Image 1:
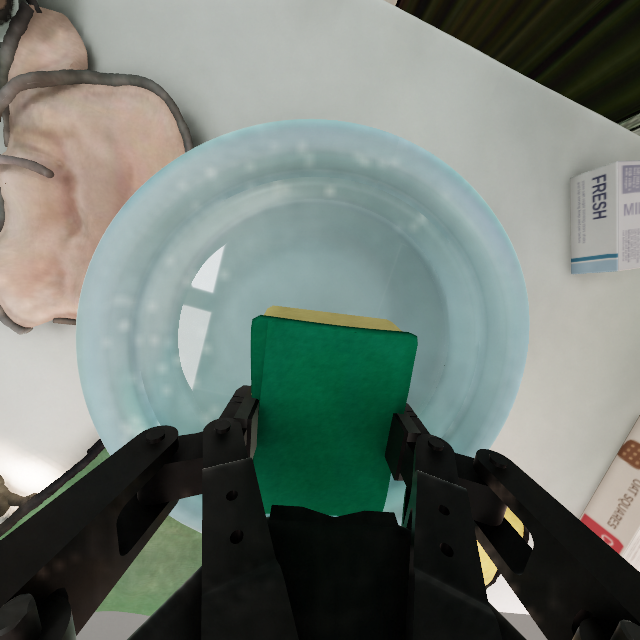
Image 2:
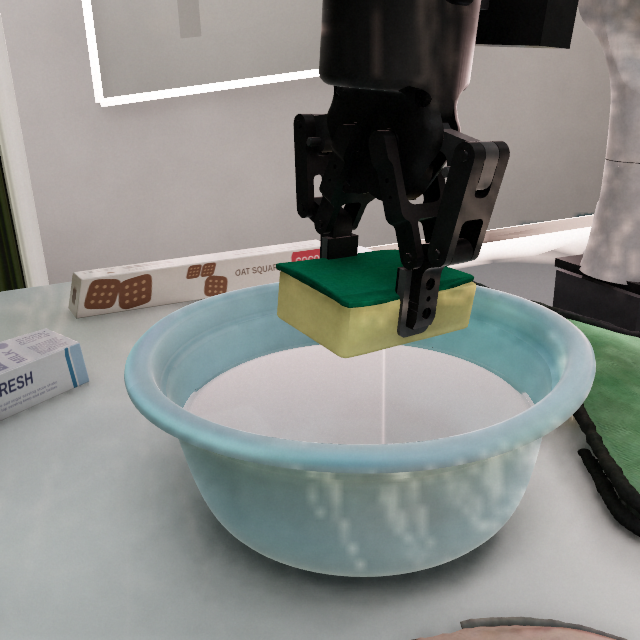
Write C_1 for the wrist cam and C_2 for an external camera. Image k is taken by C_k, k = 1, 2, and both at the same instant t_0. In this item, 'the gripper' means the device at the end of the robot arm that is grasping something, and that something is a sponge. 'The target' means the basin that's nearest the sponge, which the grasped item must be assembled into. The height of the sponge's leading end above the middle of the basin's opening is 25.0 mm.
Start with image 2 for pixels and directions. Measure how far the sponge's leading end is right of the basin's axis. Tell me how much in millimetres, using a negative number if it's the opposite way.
9

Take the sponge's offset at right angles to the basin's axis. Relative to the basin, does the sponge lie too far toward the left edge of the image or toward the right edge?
It lies too far toward the right edge.

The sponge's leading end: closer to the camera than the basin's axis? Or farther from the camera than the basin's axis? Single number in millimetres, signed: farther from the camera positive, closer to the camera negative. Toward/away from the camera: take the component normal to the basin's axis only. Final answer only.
6

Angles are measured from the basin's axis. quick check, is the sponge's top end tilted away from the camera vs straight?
no

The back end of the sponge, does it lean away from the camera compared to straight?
No
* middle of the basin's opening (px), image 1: [320, 360]
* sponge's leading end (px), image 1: [321, 394]
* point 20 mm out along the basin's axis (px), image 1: [324, 372]
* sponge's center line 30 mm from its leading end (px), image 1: [322, 432]
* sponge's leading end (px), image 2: [371, 322]
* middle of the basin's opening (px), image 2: [356, 366]
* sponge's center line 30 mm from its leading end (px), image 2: [378, 273]
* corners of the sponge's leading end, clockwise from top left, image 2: [271, 316], [393, 293], [469, 328], [343, 360]
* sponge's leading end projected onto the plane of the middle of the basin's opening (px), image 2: [371, 362]
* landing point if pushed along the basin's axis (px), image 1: [317, 375]
